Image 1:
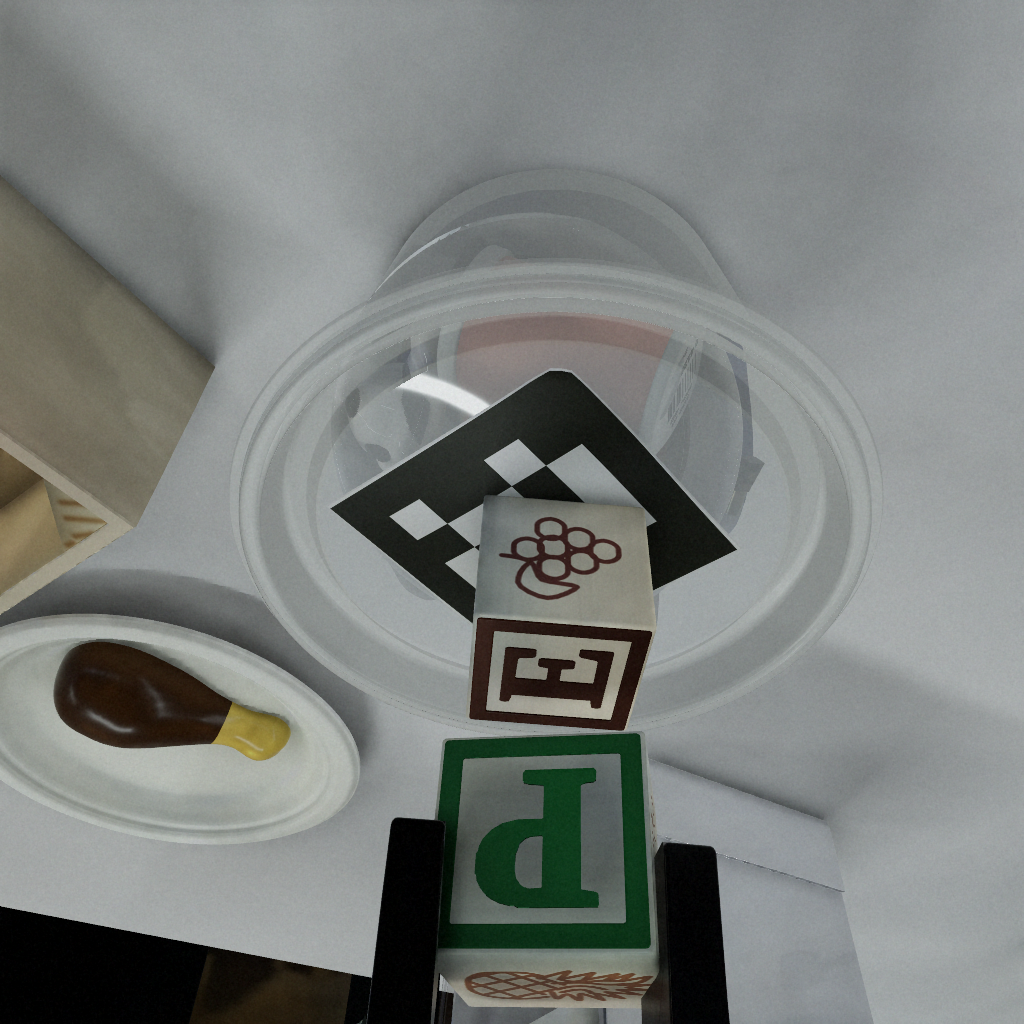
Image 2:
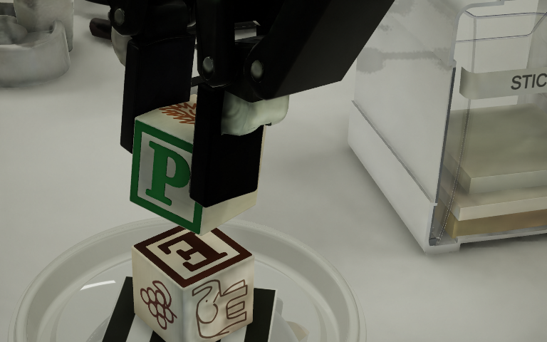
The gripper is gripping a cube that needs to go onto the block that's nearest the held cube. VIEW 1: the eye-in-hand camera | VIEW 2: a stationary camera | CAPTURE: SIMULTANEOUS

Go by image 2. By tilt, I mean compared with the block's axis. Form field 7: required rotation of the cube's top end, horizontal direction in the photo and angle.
Left, 5°
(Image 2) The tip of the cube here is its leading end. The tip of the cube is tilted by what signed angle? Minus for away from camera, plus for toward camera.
+4°
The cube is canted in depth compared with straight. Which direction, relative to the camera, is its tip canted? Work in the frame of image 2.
Toward the camera
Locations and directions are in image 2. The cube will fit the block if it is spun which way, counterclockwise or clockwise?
clockwise
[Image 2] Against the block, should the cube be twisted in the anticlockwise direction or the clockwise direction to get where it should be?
clockwise
